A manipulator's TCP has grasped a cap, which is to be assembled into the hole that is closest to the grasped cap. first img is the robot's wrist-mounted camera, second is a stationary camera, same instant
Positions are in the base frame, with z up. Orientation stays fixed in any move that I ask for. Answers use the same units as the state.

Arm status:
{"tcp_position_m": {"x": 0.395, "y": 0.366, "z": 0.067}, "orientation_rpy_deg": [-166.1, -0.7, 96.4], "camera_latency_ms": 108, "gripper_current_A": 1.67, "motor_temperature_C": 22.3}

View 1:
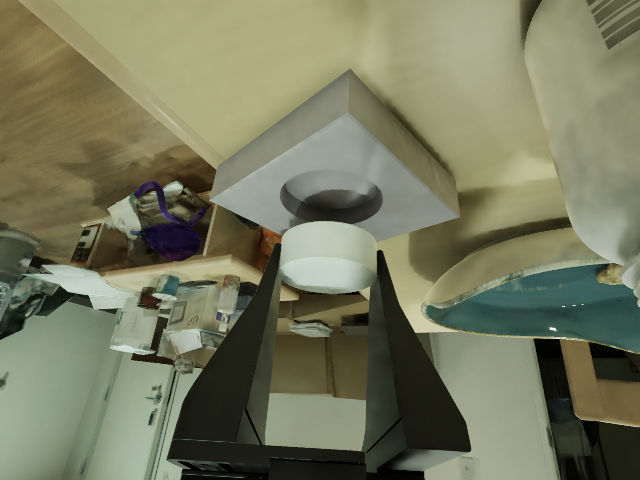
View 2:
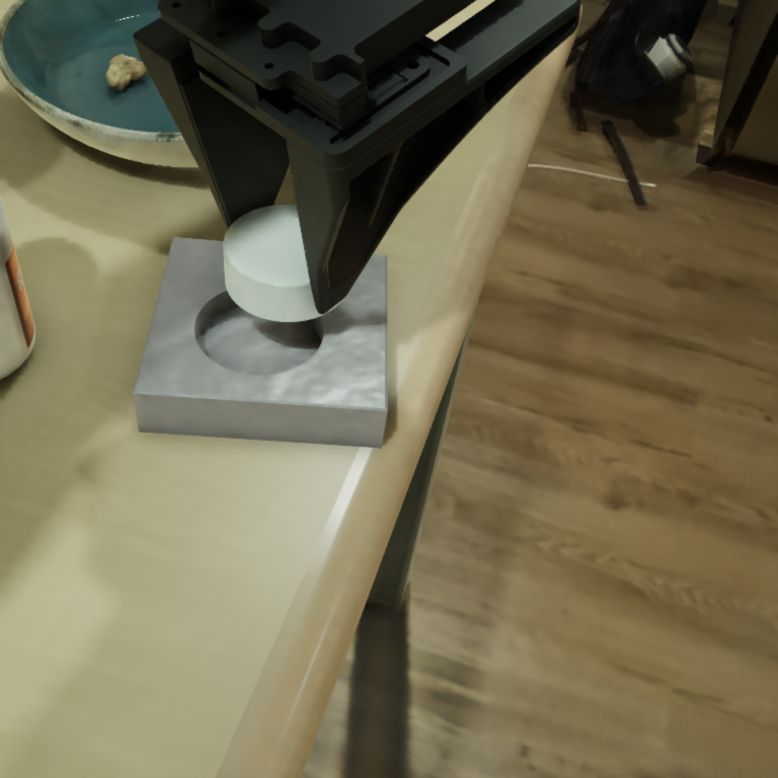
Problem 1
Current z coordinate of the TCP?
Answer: 0.067 m
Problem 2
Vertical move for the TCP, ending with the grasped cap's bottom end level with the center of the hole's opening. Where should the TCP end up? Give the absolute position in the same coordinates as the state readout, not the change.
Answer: {"x": 0.395, "y": 0.366, "z": 0.051}
